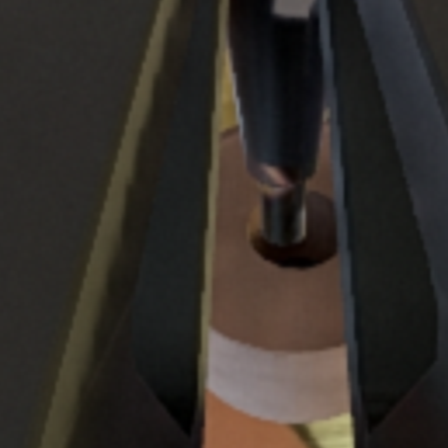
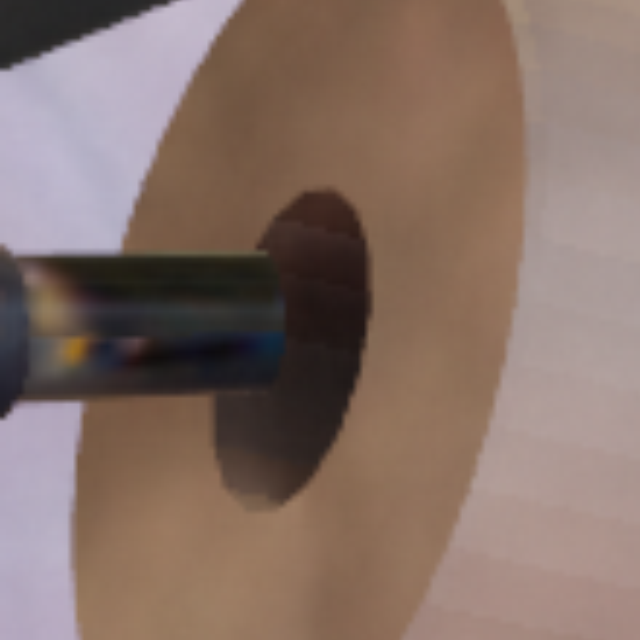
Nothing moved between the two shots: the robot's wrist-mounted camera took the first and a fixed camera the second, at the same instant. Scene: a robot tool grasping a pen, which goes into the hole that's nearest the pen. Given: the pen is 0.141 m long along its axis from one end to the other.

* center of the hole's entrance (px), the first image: [297, 228]
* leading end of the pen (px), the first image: [283, 231]
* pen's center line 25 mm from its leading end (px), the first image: [281, 74]
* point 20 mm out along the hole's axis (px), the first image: [296, 141]
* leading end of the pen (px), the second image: [266, 321]
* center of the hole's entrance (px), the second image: [290, 349]
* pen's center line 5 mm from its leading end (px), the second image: [140, 323]
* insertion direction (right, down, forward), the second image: [0.79, 0.25, 0.57]
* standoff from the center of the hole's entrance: 2.5 mm
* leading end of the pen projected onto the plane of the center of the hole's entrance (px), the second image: [323, 335]
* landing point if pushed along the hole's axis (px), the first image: [283, 241]
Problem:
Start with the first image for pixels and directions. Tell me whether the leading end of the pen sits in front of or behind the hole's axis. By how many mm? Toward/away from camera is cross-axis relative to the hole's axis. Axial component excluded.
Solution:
in front, 2.0 mm
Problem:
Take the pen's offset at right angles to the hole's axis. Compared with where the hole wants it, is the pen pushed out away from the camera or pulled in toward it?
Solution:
Pulled in
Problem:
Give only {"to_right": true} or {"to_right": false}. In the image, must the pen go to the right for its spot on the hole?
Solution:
{"to_right": true}
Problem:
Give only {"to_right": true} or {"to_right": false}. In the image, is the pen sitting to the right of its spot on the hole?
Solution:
{"to_right": false}
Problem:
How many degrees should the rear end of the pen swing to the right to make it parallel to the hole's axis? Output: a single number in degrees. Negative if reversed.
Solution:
0
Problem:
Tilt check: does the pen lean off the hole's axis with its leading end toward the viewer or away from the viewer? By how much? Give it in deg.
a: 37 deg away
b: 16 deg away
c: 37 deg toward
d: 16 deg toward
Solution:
d
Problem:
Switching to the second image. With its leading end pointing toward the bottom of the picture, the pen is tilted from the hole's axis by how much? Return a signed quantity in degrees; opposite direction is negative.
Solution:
-13
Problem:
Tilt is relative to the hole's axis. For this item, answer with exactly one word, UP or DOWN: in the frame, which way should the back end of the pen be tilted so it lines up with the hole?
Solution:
UP
